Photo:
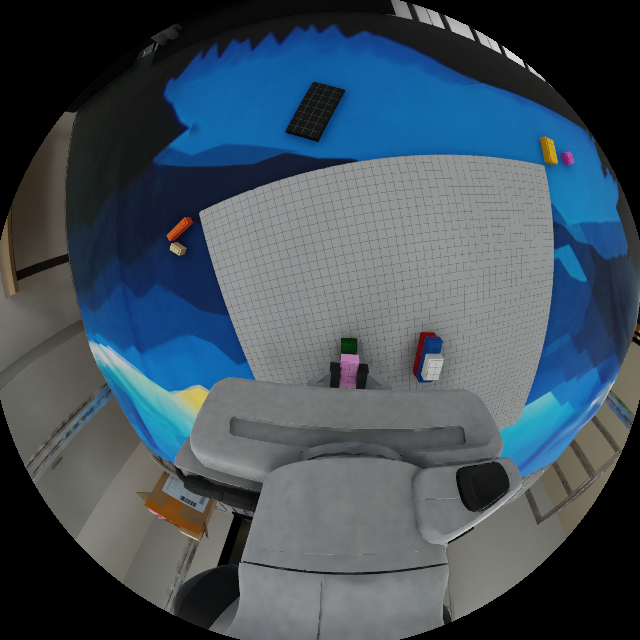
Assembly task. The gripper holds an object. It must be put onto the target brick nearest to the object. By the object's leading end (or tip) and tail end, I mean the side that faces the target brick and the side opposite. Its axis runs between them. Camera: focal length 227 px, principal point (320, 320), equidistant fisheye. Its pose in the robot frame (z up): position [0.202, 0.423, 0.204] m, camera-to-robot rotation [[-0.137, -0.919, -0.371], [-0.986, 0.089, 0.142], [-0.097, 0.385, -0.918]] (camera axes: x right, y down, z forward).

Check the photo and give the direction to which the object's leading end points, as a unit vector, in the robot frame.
[0.14, -0.02, -0.99]

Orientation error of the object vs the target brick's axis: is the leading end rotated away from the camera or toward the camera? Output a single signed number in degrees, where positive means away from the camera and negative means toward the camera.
-8

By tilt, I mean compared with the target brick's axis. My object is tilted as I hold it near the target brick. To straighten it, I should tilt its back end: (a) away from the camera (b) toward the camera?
b

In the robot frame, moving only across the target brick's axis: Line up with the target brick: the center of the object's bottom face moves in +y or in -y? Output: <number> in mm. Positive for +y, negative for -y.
-0.5

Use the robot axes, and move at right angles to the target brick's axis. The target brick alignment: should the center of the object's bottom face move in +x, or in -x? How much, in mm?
+x, 2.2 mm

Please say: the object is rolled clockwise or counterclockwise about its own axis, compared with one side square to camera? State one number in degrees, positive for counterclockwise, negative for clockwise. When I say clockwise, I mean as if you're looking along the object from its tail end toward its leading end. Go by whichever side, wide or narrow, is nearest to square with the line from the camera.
-6

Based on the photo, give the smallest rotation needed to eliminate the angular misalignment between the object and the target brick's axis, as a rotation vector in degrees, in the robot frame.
[1, 8, 0]

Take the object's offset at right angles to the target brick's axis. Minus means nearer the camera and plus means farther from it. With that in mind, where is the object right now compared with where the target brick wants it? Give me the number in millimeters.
+2.2 mm

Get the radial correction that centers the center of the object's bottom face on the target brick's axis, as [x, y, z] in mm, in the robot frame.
[2.2, -0.5, 0.0]
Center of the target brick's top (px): (348, 358)
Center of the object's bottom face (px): (348, 367)
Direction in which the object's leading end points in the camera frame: [0.10, -0.51, 0.85]
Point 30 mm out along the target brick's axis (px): (348, 376)
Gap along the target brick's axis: 12.9 mm
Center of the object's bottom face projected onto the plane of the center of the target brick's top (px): (348, 359)
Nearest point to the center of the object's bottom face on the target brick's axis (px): (348, 365)
